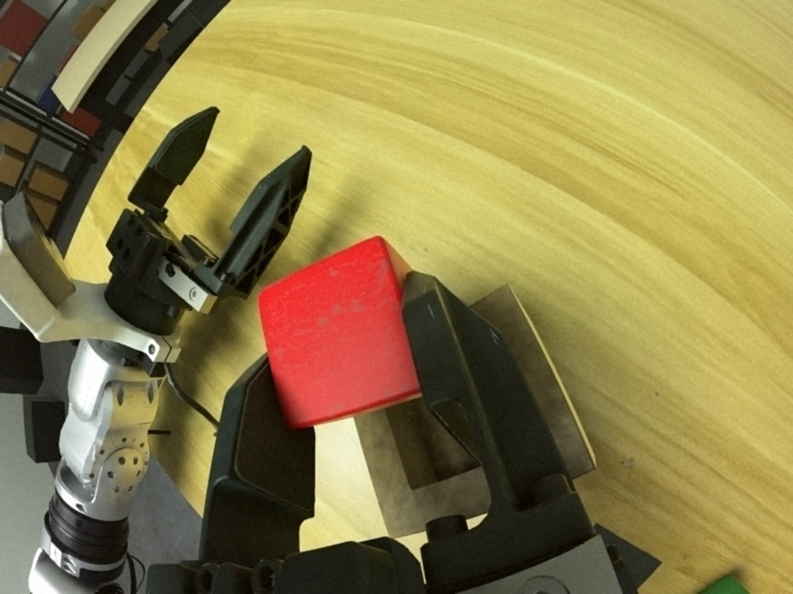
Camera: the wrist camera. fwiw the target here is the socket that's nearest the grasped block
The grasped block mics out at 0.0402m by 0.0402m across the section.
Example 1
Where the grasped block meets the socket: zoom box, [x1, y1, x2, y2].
[180, 190, 560, 570]
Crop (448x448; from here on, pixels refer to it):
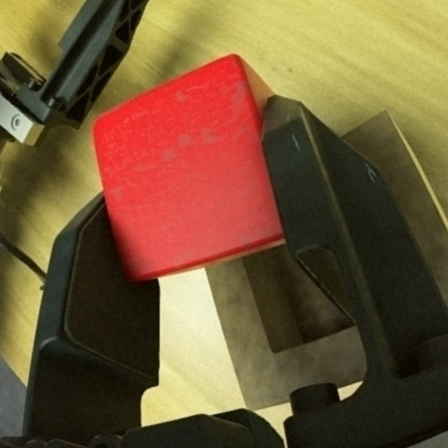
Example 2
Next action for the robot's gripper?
Swing the grasped block's rear end 5° toward the top of the picture and 15° to the far side, pivoting on its leading end. Roll it 6° counterclockwise, as seen from its rear end. Shift the grasped block 17 mm toward the bottom of the picture and 23 mm to the near side. Then guide it straight in.
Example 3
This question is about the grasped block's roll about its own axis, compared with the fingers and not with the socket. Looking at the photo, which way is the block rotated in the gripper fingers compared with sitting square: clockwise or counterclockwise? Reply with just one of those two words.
clockwise
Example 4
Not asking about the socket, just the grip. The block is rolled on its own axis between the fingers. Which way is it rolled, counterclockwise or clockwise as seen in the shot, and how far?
Clockwise, 5°
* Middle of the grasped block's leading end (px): (240, 185)
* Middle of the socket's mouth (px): (310, 266)
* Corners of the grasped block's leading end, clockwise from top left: (166, 146), (282, 98), (327, 228), (200, 269)
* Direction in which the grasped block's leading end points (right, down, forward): [0.30, 0.21, 0.93]
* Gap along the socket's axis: 11 mm
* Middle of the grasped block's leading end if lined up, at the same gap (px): (294, 264)
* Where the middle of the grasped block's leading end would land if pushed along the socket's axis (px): (259, 193)
